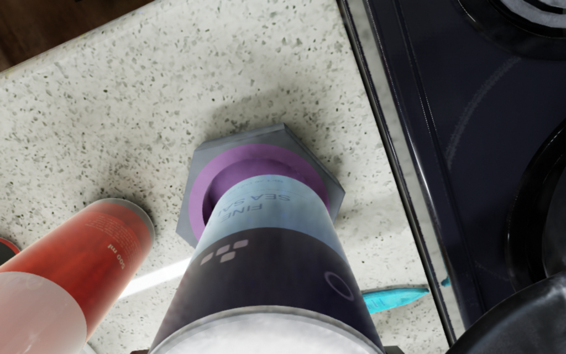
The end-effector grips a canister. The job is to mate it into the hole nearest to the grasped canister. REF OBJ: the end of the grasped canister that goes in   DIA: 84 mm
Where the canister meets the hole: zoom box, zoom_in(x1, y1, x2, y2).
zoom_in(70, 4, 420, 354)
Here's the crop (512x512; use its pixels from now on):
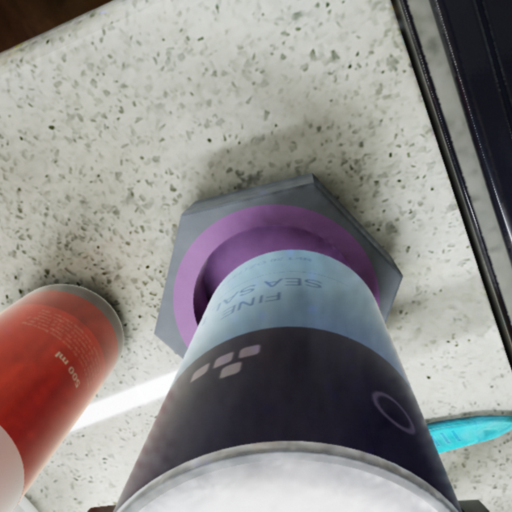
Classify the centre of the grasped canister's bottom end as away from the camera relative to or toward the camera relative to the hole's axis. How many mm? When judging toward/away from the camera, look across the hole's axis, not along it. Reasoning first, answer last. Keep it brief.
Leading end at (293, 335), hole at (277, 305)
Gap along the axis ≈ 33.9 mm
Pushed straight in, it lands at (293, 307)
Its miss has a component of 0.6 px away from the camera
Scale that way ≈ 1.74 px/mm
Offset = 0.6 / 1.74 = 0.3 mm
Answer: away, 0.3 mm
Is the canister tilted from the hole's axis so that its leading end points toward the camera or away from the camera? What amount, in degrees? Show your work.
Leading end at (293, 335)
50 mm back along its center line: (293, 394)
If it were straight, that would be at (291, 395)
The difference has a component of 0.9 px toward the camera
At about 2.36 px/mm, that's 0.9 / 2.36 = 0.4 mm
Its back end leans asin(0.4 / 50) = 0° that way
Answer: 0°
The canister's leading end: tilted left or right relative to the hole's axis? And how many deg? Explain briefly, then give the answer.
Leading end at (293, 335)
50 mm back along its center line: (293, 394)
If it were straight, that would be at (291, 395)
The difference has a component of 1.3 px right
At about 2.69 px/mm, that's 1.3 / 2.69 = 0.5 mm
Its back end leans asin(0.5 / 50) = 1° that way, so its leading end points left
Answer: left, 1°
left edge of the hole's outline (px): (193, 300)
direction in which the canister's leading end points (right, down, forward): [-0.03, -0.28, 0.96]
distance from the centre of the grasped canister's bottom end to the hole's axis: 9.1 mm
